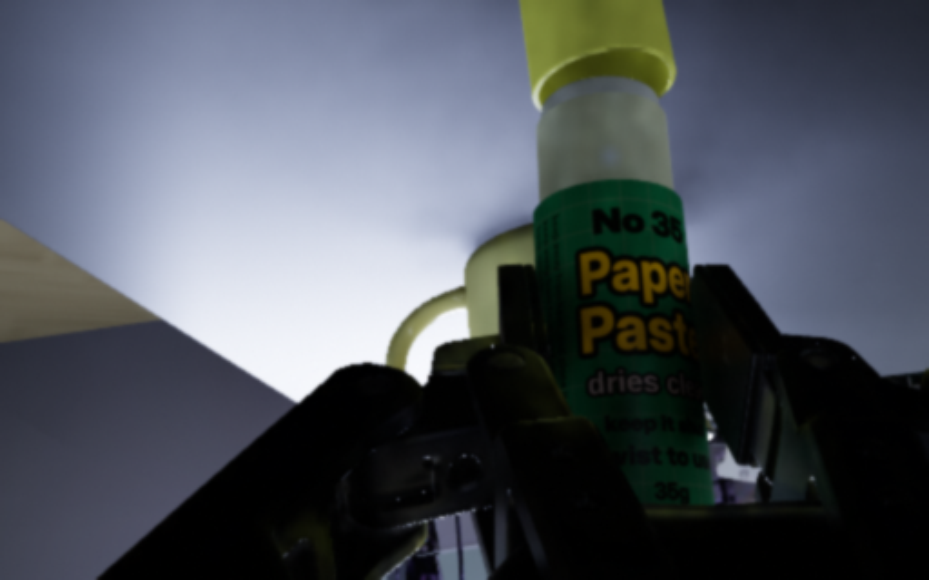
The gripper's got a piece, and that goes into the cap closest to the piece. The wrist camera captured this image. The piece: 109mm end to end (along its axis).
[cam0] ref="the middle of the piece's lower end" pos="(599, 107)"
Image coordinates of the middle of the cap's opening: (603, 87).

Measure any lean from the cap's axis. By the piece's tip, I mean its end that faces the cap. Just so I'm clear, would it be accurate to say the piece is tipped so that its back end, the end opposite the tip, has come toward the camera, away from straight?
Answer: Yes
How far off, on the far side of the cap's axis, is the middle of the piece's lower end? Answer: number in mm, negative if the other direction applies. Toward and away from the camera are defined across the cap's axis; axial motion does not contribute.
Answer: 0.3
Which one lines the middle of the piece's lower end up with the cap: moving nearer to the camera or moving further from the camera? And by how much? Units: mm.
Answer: 0.3 mm nearer
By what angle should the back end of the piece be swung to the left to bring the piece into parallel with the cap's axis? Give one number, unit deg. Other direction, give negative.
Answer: -4.6
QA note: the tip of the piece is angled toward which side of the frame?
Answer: Right
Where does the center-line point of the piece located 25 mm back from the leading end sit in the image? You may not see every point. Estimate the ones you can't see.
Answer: (607, 214)
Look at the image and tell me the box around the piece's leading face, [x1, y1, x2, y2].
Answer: [540, 73, 658, 137]
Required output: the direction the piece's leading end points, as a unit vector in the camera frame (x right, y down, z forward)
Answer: [-0.01, -0.94, 0.34]
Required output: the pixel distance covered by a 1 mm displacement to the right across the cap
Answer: 4.8
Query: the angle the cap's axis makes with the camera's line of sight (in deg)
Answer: 60.9
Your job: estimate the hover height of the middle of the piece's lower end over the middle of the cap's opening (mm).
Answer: 4.3
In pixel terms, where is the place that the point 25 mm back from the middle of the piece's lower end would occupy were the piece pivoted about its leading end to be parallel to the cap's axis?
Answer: (617, 216)
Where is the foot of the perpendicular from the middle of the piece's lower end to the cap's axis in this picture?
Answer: (606, 105)
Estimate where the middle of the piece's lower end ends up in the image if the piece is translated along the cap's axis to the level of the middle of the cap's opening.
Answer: (596, 89)
